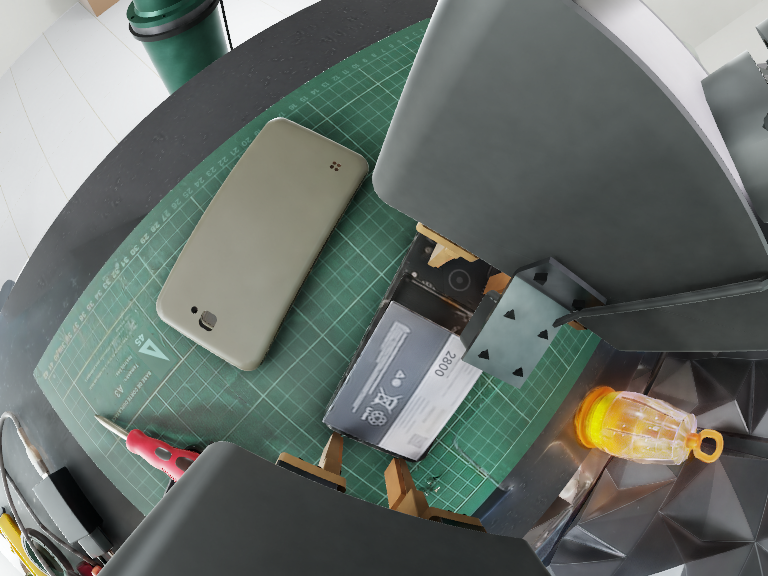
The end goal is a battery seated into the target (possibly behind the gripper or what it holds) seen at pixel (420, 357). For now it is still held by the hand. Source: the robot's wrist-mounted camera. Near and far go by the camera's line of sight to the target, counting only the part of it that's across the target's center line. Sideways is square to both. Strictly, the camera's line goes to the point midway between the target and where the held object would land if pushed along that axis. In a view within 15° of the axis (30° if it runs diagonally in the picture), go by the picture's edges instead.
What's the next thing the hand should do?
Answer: Swing the battery's rear end 20° toward the top of the picture, pivoting on its leading end. Shift the battery 19.1 mm toward the top of the picture and 5.1 mm to the far side. Then push it straight in.
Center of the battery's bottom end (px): [405, 389]
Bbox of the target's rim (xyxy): [340, 270, 490, 438]
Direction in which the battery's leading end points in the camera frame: [0.00, -0.18, 0.98]
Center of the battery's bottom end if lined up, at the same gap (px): [430, 360]
